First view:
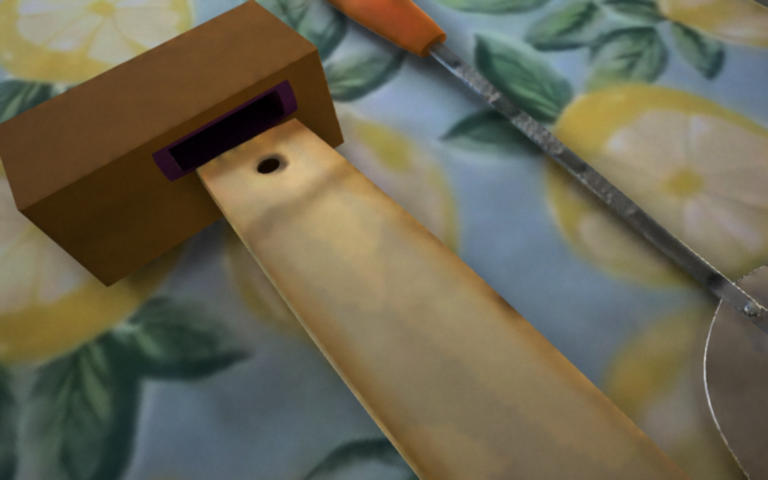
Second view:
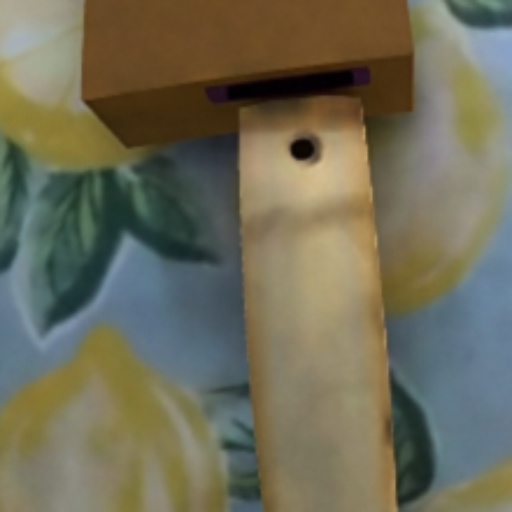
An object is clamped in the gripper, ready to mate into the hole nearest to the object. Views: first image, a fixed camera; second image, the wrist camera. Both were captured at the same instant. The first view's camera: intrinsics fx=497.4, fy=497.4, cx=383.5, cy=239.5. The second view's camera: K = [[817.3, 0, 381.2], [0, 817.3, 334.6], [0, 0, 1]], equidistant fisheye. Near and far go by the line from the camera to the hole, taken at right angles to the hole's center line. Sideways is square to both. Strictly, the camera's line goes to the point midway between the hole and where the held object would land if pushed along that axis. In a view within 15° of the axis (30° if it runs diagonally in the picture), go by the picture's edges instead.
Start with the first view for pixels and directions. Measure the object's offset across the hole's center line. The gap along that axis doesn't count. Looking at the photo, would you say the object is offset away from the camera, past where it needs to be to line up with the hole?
Yes

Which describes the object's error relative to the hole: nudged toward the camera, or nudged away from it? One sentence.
It's nudged away from the camera.

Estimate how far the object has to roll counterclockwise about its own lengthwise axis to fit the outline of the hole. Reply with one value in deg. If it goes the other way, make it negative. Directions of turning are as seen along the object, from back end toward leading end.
3

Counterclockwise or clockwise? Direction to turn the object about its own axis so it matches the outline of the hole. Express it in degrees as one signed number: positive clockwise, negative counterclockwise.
-3

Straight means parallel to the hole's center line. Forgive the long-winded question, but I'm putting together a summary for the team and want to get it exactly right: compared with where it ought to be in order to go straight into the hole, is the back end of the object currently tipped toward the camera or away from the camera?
Toward

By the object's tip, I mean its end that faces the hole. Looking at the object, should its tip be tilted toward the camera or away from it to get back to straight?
toward
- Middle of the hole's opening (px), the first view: (230, 131)
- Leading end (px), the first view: (246, 151)
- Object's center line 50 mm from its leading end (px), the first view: (365, 275)
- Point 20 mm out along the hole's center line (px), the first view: (271, 177)
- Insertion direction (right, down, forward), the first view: [-0.59, -0.59, 0.55]
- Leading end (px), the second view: (297, 102)
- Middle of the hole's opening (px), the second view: (288, 85)
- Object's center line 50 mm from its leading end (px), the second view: (315, 327)
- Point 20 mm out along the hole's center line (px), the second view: (294, 174)
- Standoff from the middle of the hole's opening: 1.3 mm
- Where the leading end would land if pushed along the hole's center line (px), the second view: (296, 97)
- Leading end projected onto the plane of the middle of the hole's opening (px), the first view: (244, 148)
